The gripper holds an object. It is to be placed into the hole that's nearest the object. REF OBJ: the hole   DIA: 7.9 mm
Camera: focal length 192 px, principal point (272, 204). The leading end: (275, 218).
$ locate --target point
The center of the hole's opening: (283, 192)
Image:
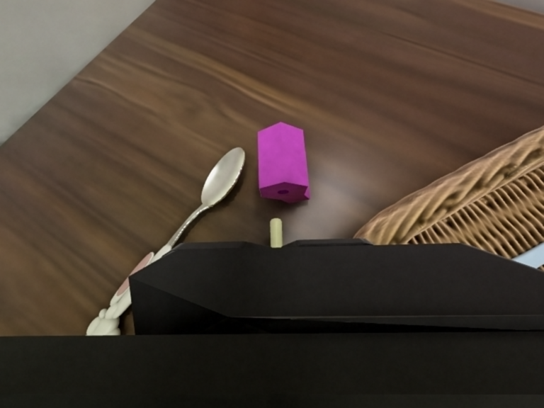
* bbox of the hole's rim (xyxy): [277, 190, 289, 194]
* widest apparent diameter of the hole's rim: 12 px
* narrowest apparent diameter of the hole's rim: 4 px
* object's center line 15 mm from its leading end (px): (276, 242)
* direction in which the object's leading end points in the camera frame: [-0.02, -0.98, 0.19]

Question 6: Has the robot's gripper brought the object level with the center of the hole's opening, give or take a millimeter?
no
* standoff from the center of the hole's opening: 18.2 mm
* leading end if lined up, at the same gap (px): (284, 218)
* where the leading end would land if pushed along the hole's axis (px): (274, 191)

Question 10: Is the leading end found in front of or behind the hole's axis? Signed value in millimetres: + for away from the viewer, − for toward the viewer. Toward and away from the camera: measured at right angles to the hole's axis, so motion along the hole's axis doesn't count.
-1.7

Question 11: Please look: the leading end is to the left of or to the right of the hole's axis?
left

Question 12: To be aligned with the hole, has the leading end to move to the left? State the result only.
no
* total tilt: 5 degrees
